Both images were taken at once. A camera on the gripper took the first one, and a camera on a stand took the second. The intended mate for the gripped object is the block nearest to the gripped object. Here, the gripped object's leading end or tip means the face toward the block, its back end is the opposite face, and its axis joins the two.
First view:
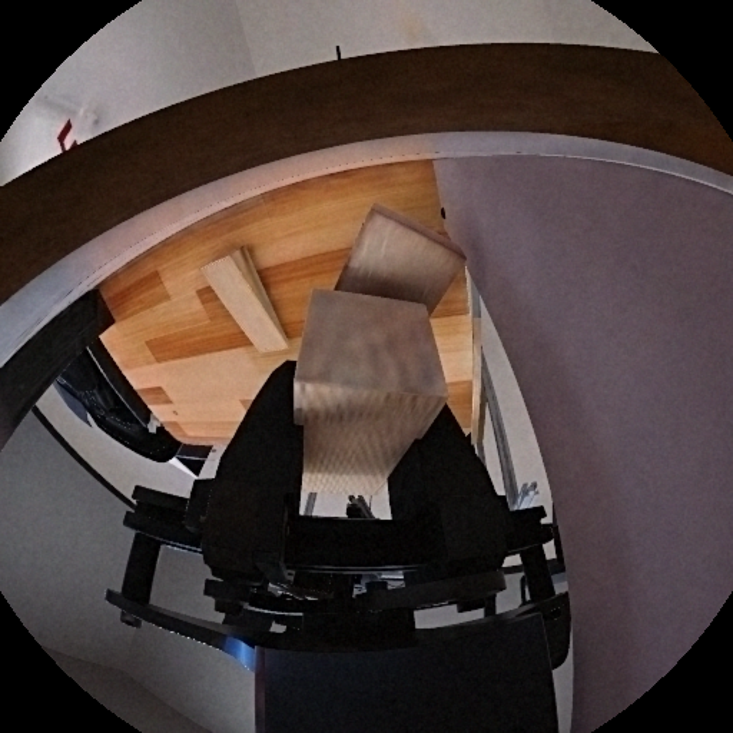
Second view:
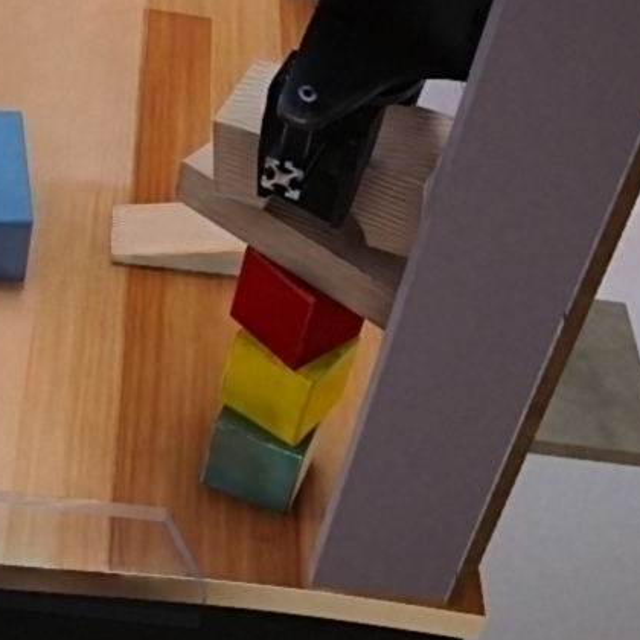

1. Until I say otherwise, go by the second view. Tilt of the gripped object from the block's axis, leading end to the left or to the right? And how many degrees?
Right, 9°
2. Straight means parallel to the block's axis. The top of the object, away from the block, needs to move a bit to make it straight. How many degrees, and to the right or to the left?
9° to the right
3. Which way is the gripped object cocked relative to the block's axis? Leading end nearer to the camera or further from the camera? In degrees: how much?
Further, 8°
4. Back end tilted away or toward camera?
toward
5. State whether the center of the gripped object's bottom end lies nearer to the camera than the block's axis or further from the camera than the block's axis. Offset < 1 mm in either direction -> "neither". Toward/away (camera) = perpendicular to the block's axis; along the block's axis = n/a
neither
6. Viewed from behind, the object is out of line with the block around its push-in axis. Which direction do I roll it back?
Clockwise
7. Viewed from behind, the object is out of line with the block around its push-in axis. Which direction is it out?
Counterclockwise
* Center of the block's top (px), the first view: [353, 356]
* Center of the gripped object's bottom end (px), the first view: [351, 374]
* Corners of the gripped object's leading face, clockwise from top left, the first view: [312, 286], [426, 302], [375, 426], [304, 420]
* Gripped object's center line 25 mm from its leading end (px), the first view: [350, 446]
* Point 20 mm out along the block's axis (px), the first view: [342, 399]
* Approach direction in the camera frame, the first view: [0.12, -0.63, 0.77]
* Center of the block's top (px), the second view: [333, 214]
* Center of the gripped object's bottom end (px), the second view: [332, 195]
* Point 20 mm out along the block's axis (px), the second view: [349, 160]
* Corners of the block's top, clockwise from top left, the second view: [179, 159], [239, 119], [492, 272], [439, 320]
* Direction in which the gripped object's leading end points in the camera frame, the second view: [0.00, 0.69, 0.72]
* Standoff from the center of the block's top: 0.0071 m
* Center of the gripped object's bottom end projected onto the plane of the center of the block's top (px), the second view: [327, 214]
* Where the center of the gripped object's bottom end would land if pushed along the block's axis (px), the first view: [355, 360]
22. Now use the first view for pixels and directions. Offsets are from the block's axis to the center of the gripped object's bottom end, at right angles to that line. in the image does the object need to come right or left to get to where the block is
left
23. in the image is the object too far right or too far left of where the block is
too far right
